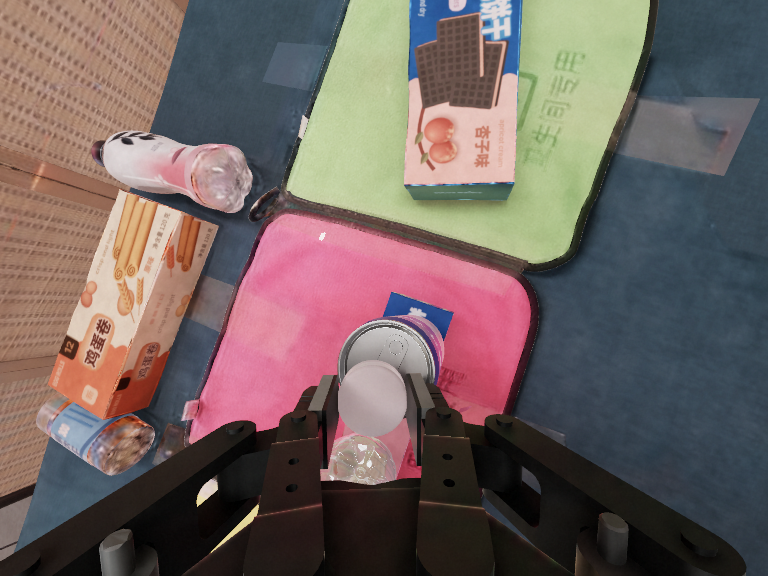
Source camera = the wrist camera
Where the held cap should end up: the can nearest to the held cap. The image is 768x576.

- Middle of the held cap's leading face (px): (373, 392)
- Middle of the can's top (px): (385, 369)
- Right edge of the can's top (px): (427, 370)
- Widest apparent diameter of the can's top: 86 px
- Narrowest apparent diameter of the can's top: 80 px
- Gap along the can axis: 7 mm
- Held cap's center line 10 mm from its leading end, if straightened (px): (367, 397)
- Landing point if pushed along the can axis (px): (376, 389)
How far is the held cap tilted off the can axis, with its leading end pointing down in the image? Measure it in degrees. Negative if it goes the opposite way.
-1.1
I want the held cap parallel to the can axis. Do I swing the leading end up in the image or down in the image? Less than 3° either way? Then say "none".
none
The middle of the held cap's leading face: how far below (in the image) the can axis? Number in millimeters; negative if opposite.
11
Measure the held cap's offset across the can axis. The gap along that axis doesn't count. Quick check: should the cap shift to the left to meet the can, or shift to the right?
It should shift to the right.
